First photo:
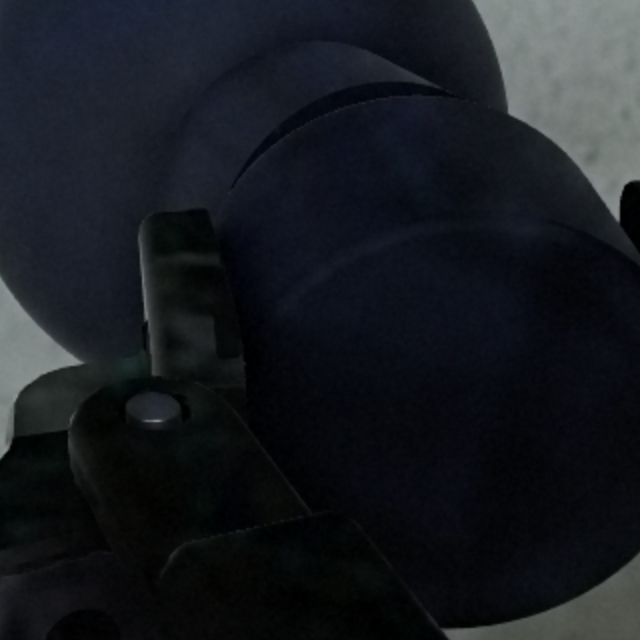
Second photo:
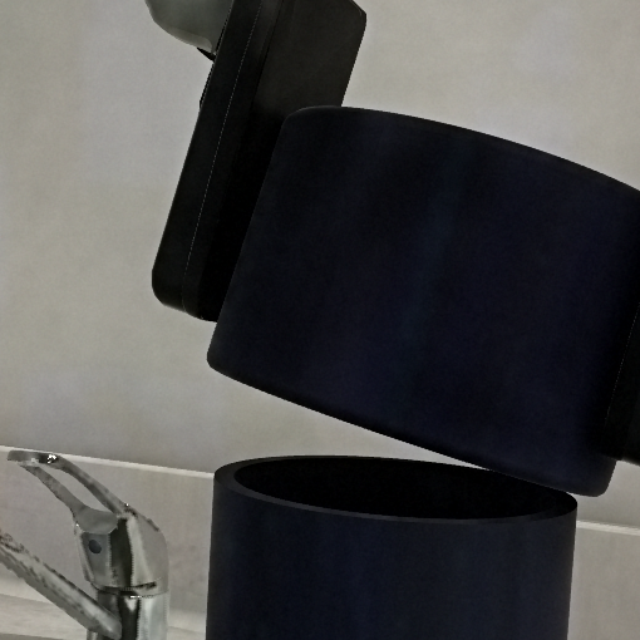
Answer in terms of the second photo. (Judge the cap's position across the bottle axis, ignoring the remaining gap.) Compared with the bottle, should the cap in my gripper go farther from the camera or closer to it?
It should go closer to the camera.
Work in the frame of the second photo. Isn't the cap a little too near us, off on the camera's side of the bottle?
No
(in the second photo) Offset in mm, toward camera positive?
-1.8 mm
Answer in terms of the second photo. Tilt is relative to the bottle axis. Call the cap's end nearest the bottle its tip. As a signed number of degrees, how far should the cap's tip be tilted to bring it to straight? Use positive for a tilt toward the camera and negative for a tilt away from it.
-5°
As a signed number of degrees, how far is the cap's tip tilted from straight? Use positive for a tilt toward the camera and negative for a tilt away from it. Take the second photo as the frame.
+5°
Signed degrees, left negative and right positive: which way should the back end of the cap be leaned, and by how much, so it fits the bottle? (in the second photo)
-15°
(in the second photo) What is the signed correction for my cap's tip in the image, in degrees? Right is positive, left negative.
15°
